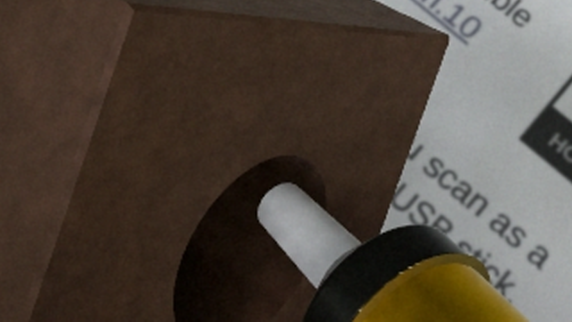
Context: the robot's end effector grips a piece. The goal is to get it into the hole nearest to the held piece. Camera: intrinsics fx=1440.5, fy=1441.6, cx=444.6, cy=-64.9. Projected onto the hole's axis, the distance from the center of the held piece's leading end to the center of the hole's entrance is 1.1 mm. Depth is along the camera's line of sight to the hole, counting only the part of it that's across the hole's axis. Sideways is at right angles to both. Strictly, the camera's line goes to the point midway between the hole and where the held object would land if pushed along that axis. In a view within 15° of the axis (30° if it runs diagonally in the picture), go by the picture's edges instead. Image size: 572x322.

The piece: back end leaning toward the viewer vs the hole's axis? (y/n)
Yes
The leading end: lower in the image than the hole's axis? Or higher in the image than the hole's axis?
Higher
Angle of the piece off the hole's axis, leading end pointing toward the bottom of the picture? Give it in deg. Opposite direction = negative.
-11
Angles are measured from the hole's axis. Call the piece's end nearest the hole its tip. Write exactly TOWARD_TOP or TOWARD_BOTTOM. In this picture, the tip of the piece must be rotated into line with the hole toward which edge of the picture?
TOWARD_BOTTOM
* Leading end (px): [277, 202]
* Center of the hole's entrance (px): [253, 252]
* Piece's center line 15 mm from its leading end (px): [359, 286]
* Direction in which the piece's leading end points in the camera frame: [-0.62, -0.44, 0.65]
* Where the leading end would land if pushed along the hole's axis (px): [270, 198]
